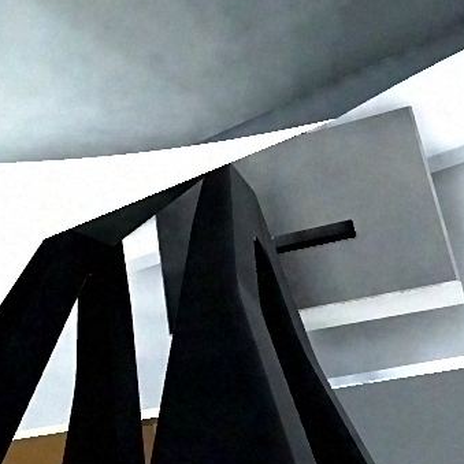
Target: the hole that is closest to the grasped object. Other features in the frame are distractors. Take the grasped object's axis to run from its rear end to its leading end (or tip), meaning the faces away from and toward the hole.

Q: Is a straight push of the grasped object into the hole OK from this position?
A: No. Tilt the grasped object's rear end 3 deg right, pivoting on its leading end. Roll it 23 deg clockwise, as seen from its rear end. Move the grasped object 19.7 mm right and 8.1 mm down in the image. Then slide it straight in.
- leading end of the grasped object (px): (165, 200)
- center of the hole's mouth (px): (280, 244)
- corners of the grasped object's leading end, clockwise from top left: (108, 236), (218, 152), (225, 162), (113, 247)
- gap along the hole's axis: 11.4 mm
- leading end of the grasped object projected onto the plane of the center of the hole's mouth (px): (186, 213)
